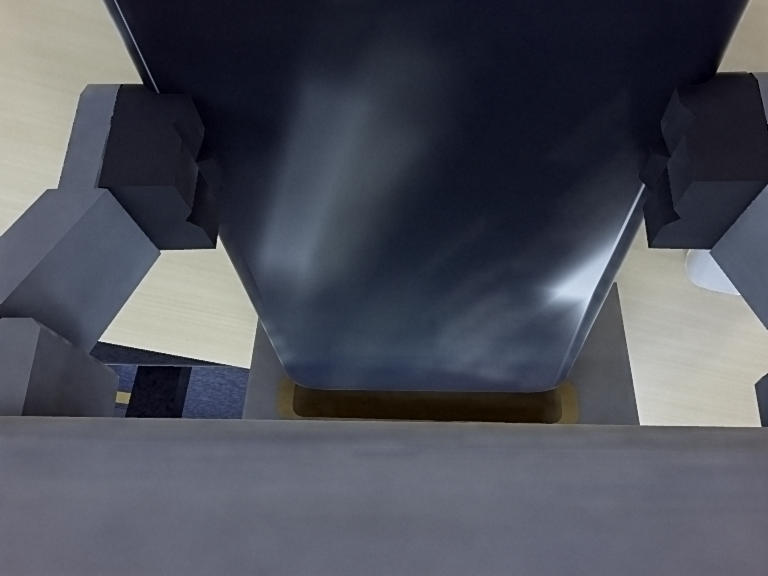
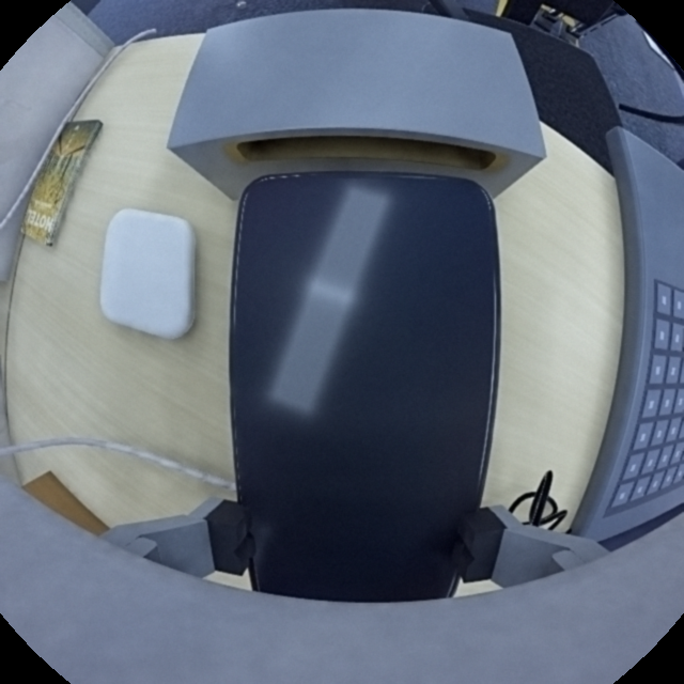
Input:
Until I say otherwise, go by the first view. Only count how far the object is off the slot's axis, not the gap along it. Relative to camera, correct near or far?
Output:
Near
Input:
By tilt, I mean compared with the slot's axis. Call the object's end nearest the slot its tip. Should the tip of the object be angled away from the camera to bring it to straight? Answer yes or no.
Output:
no
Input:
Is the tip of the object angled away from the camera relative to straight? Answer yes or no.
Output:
yes
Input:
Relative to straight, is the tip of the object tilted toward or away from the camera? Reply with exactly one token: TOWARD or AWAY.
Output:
AWAY
